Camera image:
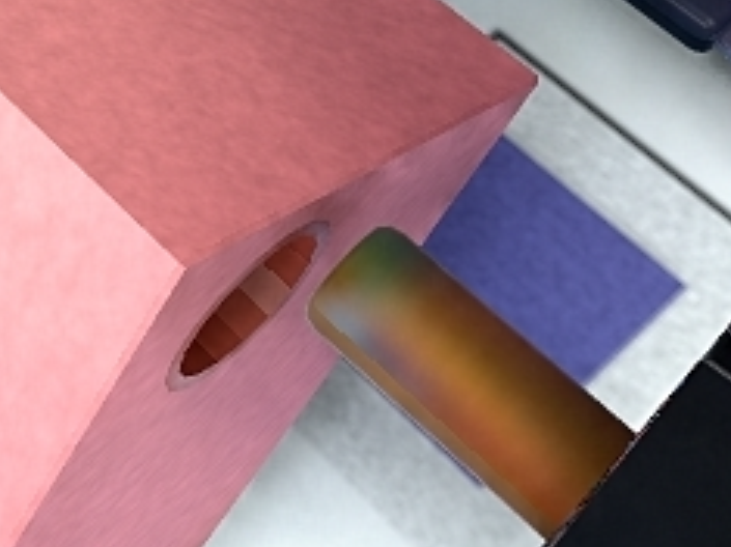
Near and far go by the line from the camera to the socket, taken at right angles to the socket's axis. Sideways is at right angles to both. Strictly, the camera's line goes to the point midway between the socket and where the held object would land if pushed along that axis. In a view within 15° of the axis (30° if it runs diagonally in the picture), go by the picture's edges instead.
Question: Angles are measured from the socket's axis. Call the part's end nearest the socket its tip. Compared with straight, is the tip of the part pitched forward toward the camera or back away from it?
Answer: The tip is pitched forward toward the camera.
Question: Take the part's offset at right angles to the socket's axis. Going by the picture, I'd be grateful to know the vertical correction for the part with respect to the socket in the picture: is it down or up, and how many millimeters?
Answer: Down, 8 mm
